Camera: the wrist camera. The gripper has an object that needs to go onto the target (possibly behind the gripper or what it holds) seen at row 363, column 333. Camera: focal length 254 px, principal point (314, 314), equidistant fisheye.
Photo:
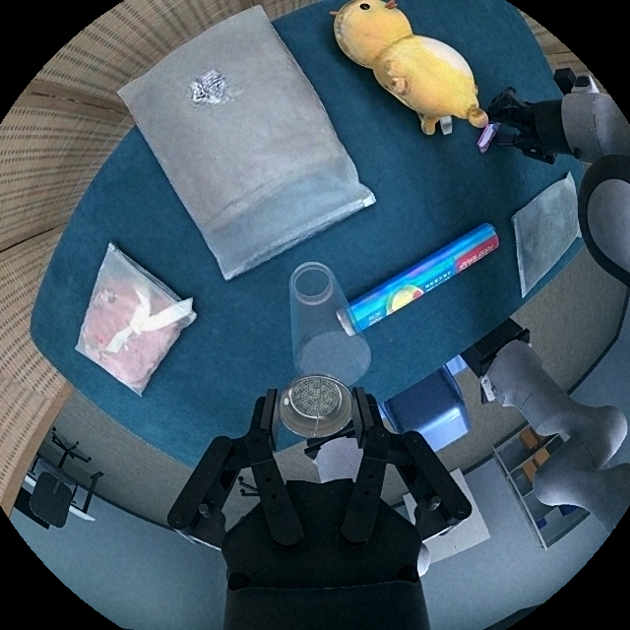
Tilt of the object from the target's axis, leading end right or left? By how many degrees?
right, 1°
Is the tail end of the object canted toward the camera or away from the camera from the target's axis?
toward
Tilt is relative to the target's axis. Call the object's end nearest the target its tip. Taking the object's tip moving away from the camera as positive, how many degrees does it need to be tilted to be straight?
-17°
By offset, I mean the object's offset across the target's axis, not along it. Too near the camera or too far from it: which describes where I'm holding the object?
Too near the camera.
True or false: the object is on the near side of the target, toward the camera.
True
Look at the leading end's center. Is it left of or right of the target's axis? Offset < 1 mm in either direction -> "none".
left
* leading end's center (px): (315, 397)
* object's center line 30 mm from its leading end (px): (316, 423)
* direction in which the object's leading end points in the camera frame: [-0.03, -0.23, 0.97]
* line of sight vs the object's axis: 32°
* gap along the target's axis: 39.1 mm
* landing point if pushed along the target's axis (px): (310, 362)
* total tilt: 17°
